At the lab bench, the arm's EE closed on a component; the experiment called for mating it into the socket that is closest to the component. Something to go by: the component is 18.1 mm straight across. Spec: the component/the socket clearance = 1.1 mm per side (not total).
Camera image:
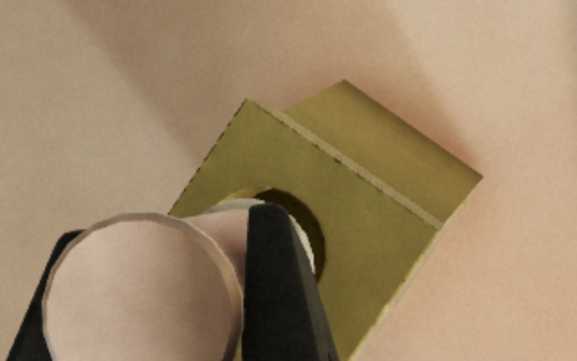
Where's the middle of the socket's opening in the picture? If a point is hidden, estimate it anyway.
(261, 251)

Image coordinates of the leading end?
(246, 267)

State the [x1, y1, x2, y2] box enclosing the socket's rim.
[197, 186, 325, 316]

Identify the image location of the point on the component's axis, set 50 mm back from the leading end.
(146, 311)

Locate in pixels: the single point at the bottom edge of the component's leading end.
(246, 337)

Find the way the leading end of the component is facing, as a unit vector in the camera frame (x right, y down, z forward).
[0.13, 0.01, 0.99]

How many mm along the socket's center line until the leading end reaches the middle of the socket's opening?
Hard to tell when looking along the axis: roughly 21 to 41 mm. A side view would help.

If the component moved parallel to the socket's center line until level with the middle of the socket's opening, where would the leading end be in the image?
(281, 254)

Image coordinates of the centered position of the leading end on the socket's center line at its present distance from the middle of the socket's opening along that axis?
(222, 264)

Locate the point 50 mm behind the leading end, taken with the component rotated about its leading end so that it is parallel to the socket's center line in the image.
(149, 303)

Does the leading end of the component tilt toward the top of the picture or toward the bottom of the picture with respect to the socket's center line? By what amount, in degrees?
up, 1 deg

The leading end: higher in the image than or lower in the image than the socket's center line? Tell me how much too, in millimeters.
lower, 0.5 mm

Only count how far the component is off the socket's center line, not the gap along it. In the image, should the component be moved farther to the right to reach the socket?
No

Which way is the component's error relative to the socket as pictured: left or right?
Right

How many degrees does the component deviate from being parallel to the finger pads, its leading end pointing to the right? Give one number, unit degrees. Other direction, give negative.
0
